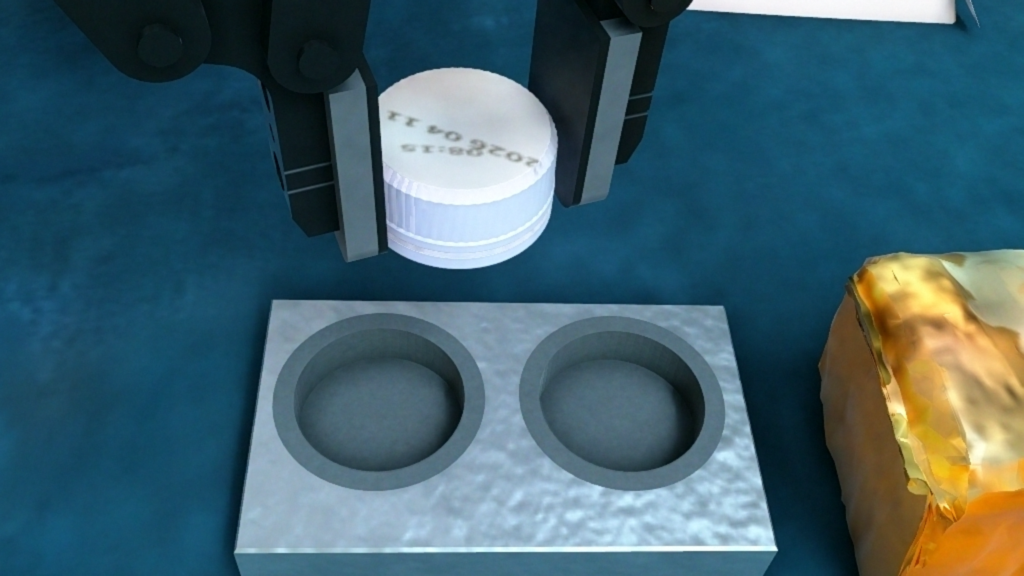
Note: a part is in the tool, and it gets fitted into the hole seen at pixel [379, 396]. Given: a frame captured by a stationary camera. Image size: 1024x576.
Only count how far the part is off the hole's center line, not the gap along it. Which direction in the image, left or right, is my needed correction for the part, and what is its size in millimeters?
Left, 14.7 mm

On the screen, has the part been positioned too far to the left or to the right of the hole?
It has been positioned too far to the right.

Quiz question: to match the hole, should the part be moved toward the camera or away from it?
Toward it

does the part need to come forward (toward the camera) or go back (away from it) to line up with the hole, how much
forward, 11.7 mm

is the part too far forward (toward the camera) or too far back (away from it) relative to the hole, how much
too far back, 11.7 mm
